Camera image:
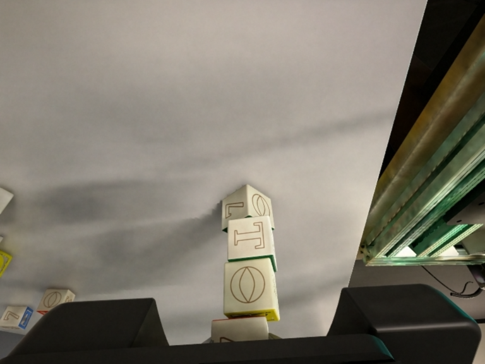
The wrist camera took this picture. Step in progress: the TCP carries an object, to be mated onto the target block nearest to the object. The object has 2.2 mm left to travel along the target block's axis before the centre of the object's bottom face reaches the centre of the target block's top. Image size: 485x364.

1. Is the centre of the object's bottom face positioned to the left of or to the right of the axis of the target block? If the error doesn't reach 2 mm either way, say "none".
left

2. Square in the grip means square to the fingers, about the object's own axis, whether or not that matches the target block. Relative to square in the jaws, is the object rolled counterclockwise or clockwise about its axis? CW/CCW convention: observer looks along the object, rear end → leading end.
counterclockwise

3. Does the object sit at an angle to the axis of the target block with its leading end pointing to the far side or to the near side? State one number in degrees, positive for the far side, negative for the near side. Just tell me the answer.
-0.4
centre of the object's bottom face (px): [241, 322]
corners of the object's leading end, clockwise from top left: [210, 319], [265, 314], [267, 325], [221, 329]
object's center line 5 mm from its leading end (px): [241, 332]
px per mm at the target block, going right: 1.7
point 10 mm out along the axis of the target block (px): [254, 337]
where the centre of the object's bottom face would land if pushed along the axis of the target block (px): [241, 318]
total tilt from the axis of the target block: 1.2°
